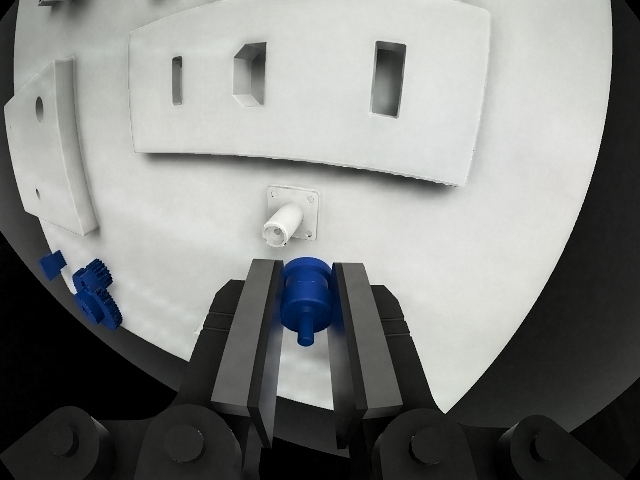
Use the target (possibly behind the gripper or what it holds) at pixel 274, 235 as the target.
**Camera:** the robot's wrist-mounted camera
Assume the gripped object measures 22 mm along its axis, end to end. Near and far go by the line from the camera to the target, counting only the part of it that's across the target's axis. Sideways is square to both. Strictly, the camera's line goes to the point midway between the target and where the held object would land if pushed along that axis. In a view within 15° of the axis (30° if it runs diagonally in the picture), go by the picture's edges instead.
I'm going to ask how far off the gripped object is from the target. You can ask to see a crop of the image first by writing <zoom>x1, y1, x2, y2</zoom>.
<zoom>190, 210, 410, 430</zoom>
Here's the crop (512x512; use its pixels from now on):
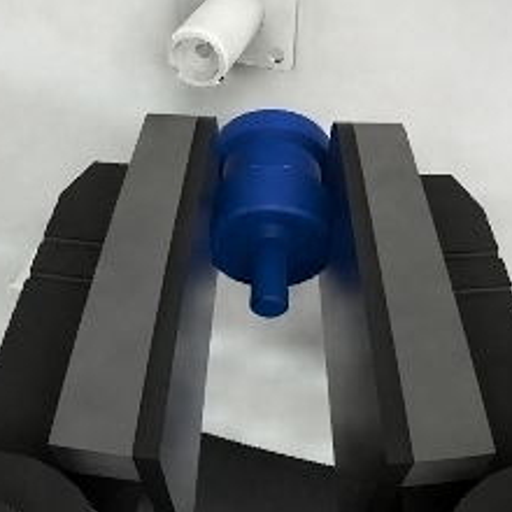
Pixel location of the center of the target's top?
x=195, y=59
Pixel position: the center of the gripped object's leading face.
x=272, y=154
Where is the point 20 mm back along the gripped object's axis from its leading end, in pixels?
x=269, y=295
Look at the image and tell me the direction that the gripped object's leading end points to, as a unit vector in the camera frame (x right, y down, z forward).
[-0.02, -0.56, 0.83]
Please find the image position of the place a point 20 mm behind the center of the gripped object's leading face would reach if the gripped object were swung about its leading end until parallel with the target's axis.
x=212, y=280
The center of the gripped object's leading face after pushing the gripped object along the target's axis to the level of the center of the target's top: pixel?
x=286, y=125
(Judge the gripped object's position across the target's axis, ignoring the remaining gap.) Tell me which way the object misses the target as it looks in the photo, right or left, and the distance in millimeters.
Right, 13.8 millimeters
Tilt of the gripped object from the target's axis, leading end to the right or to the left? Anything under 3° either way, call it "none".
Left
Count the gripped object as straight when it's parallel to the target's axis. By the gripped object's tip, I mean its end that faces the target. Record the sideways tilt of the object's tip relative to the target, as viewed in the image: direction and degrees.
Left, 15°
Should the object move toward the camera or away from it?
toward
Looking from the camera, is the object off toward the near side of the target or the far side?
Far side
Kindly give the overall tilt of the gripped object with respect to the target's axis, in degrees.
16°
